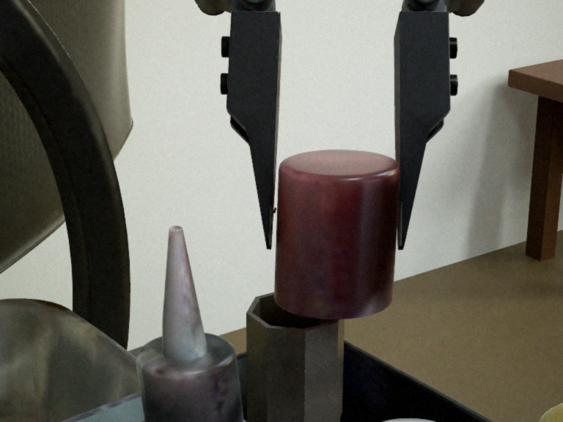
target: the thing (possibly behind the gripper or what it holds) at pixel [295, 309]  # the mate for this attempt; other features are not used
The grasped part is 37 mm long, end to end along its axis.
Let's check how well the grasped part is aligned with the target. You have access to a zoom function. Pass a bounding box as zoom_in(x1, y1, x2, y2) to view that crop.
zoom_in(160, 82, 500, 422)
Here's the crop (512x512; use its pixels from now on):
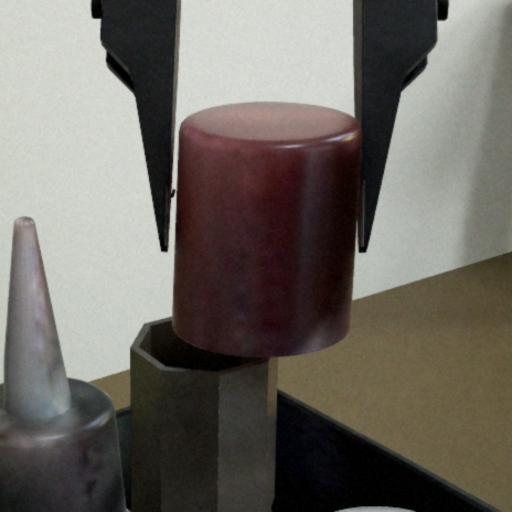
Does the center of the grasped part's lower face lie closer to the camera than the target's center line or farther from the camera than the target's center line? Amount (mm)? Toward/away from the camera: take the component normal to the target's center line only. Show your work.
Bottom at [261, 326], target at [204, 342]
Gap along the axis ≈ 6.0 mm
Pushed straight on, it lands at [260, 357]
Its miss has a component of 14.3 px closer to the camera
Scale that way ≈ 2.48 px/mm
Offset = 14.3 / 2.48 = 5.8 mm
Final answer: closer, 5.8 mm
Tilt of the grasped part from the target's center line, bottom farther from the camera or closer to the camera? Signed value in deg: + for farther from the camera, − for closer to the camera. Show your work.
Bottom at [261, 326]
30 mm back along its center line: [264, 158]
If it were straight, that would be at [264, 163]
The difference has a component of 5.3 px farther from the camera
At about 2.02 px/mm, that's 5.3 / 2.02 = 2.6 mm
Its back end leans asin(2.6 / 30) = 5° that way, so its bottom points closer to the camera
Final answer: -5
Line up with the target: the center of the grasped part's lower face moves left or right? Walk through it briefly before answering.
Bottom at [261, 326], target at [204, 342]
Gap along the axis ≈ 6.0 mm
Pushed straight on, it lands at [260, 357]
Its miss has a component of 56.1 px right
Scale that way ≈ 5.68 px/mm
Offset = 56.1 / 5.68 = 9.9 mm
Final answer: left
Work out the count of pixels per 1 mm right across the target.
5.6
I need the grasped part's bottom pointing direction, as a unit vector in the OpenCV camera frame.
[-0.01, 0.96, 0.27]
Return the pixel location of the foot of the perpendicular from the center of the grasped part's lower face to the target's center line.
[205, 311]
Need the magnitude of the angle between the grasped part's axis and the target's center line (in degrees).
5°
